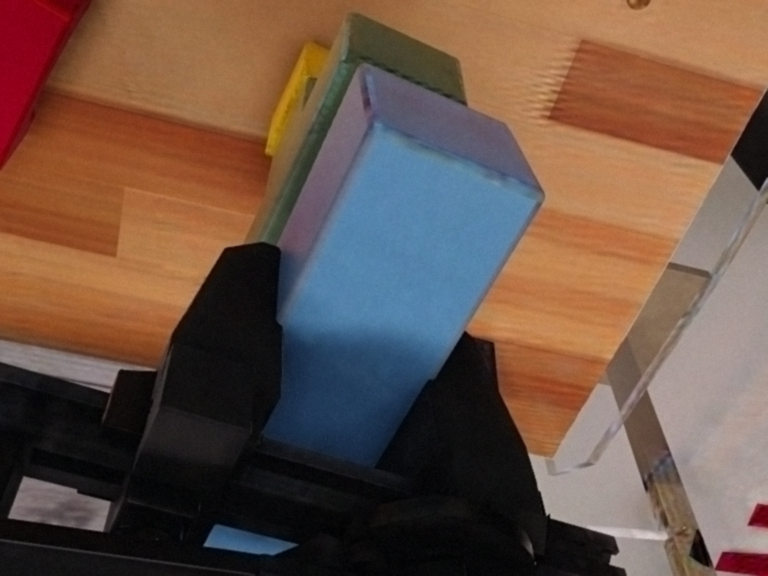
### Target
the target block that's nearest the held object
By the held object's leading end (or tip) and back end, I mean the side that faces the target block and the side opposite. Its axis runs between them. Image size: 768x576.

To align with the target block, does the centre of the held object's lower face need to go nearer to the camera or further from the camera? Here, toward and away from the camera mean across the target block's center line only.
Further
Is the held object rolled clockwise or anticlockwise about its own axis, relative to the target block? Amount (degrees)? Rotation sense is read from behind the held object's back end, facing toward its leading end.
0 degrees
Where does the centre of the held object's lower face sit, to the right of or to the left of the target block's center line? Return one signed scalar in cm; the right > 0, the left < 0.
0.20
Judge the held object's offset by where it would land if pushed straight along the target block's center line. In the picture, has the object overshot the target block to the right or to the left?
It has overshot to the right.
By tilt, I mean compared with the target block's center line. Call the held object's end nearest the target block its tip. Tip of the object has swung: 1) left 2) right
1
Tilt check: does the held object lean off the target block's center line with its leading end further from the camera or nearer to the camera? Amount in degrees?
Further, 4 degrees
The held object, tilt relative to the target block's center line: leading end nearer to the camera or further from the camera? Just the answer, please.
Further
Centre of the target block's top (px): [328, 237]
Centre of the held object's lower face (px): [334, 294]
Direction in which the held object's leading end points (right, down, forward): [-0.08, -0.53, 0.84]
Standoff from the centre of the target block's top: 3.83 cm
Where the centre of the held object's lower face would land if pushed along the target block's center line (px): [339, 195]
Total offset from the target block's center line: 1.17 cm
